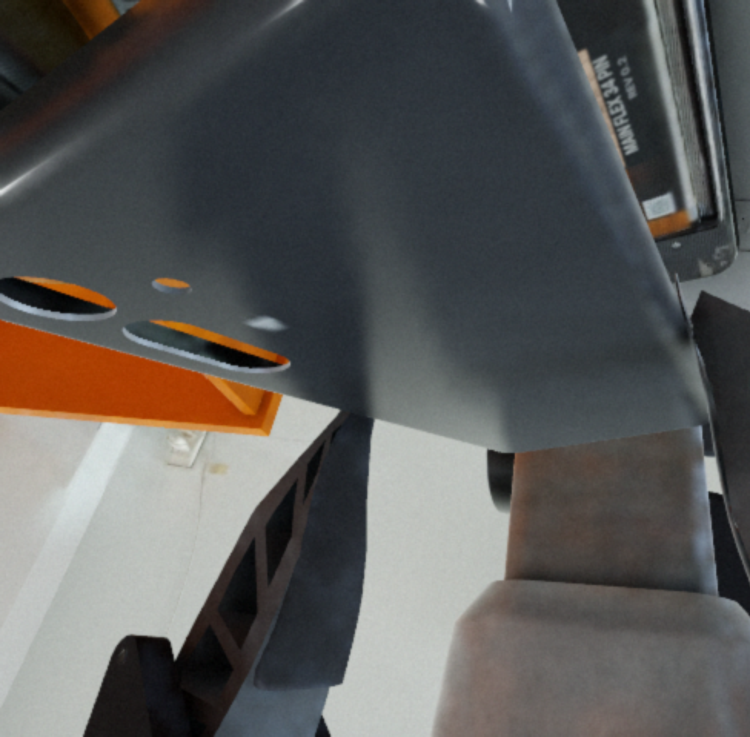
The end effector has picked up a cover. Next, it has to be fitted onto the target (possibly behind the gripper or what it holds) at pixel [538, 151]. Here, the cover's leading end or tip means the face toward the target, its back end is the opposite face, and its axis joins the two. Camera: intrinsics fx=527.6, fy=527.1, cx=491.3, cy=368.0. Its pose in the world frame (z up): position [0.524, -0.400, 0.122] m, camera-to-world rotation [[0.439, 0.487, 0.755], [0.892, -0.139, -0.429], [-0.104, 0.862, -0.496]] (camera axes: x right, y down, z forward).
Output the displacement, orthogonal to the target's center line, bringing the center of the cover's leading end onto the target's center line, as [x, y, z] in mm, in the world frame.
[-6.8, 8.6, 0.0]
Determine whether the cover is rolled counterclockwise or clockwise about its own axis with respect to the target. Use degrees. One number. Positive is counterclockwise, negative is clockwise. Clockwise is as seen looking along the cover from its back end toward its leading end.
0.5
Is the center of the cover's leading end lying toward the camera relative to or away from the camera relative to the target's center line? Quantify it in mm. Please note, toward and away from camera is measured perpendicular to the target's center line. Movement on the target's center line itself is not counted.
away, 10.0 mm
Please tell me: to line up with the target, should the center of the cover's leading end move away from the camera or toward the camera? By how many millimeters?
toward, 10.0 mm
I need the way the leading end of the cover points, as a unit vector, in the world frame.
[-0.25, -0.06, -0.96]
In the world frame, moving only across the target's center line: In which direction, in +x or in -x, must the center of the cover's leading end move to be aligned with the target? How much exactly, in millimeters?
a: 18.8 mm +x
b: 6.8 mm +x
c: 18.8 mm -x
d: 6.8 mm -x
d
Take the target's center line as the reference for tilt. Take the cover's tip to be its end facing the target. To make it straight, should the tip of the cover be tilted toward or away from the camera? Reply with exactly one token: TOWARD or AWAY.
AWAY
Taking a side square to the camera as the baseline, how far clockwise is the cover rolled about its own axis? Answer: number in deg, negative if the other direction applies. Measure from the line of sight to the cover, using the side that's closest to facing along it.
-24.8
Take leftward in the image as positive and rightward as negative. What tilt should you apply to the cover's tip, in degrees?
-10.1°
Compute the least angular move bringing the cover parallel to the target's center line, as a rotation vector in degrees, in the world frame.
[4, -15, 0]
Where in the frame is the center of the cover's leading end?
(497, 357)
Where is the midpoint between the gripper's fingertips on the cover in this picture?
(498, 341)
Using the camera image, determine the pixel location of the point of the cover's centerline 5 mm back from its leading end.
(498, 380)
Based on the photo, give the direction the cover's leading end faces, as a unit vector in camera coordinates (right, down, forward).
[-0.07, -0.95, 0.31]
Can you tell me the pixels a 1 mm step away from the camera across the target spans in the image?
3.5
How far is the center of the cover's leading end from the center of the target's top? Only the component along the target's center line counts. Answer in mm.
54.7 mm
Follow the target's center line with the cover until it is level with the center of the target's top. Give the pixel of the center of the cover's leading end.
(517, 181)
